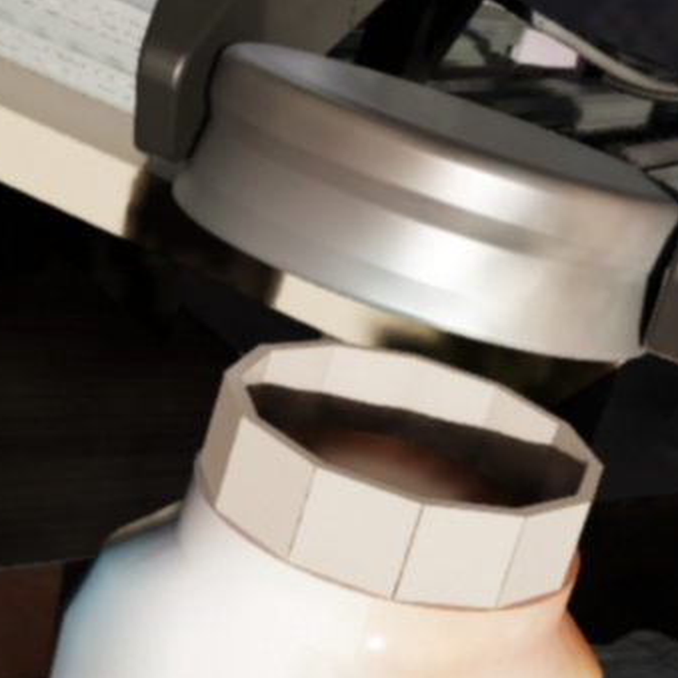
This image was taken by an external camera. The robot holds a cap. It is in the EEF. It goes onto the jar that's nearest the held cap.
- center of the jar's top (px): (419, 420)
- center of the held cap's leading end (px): (417, 265)
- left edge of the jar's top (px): (229, 363)
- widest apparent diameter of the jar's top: 387 px
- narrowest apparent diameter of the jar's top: 140 px
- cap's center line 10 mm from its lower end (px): (455, 154)
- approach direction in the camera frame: [-0.32, 0.93, 0.20]
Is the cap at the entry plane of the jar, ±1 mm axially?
no
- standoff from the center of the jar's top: 16.7 mm
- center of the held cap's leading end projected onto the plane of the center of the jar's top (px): (362, 441)
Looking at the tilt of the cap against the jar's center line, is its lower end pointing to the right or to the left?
left
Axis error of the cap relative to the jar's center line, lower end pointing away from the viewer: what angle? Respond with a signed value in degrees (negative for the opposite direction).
-4.7
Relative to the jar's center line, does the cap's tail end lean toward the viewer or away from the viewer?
away
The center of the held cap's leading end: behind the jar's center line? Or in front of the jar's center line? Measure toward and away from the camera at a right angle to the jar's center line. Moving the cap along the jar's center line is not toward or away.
in front
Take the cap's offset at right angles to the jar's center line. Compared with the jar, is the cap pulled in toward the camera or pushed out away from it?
Pulled in
